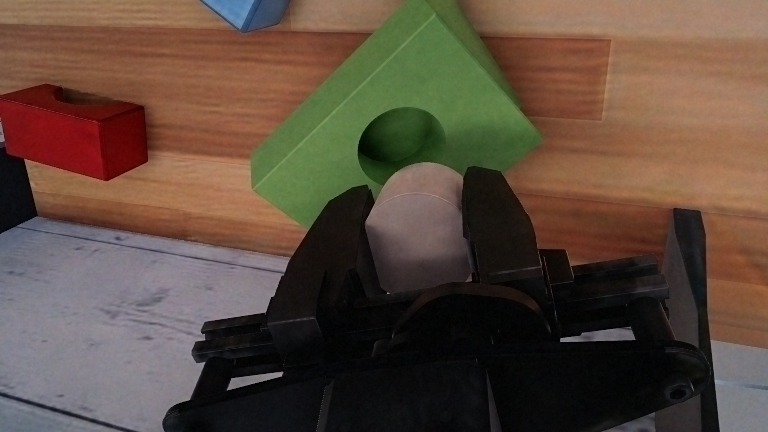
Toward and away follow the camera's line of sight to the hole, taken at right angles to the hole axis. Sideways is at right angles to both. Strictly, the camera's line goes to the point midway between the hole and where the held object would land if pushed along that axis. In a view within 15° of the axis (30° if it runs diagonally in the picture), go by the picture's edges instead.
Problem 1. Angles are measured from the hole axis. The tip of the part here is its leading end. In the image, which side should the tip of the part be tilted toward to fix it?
Left
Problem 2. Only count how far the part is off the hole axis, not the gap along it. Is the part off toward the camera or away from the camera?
away from the camera
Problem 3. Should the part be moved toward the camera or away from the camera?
toward the camera
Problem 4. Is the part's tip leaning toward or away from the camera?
It's leaning away from the camera.
